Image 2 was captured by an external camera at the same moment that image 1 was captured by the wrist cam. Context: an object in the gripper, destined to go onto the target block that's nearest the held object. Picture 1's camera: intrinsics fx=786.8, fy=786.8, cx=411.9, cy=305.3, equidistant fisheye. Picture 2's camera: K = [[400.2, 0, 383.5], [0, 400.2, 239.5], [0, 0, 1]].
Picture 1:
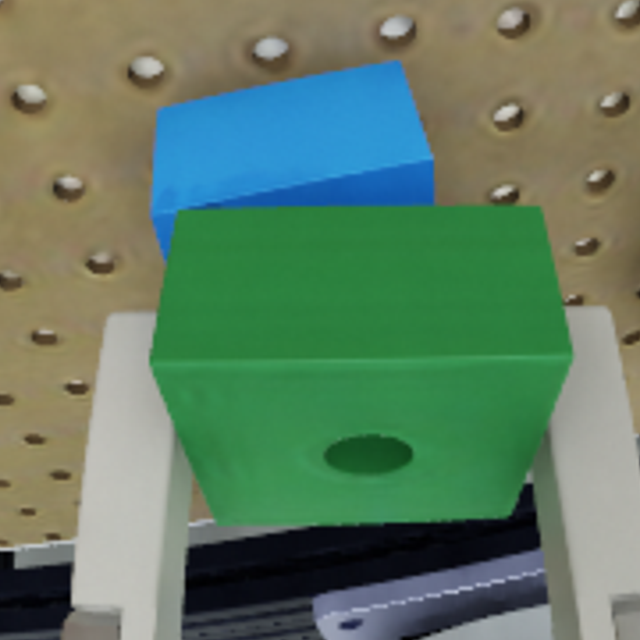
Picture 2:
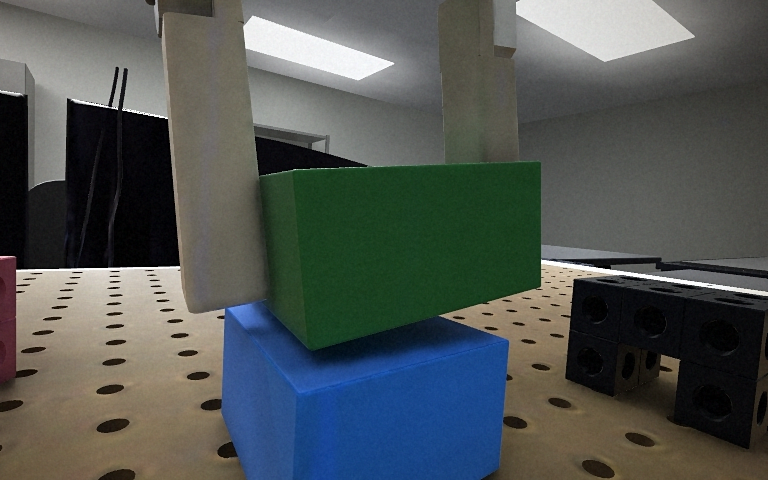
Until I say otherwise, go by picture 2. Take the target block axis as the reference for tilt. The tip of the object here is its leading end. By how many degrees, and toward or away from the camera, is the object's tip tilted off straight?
5 degrees, away from the camera.
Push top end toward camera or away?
away
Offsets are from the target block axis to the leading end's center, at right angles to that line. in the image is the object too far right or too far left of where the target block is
too far right
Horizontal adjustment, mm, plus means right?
-7.1 mm
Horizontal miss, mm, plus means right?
7.1 mm
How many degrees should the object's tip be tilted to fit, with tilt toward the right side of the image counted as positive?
-7°
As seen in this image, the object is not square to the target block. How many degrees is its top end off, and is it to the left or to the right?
7 degrees, to the left
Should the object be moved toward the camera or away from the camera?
toward the camera
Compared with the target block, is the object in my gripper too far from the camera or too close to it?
It's too far from the camera.
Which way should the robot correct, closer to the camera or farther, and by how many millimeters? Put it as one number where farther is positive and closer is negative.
-7.4 mm
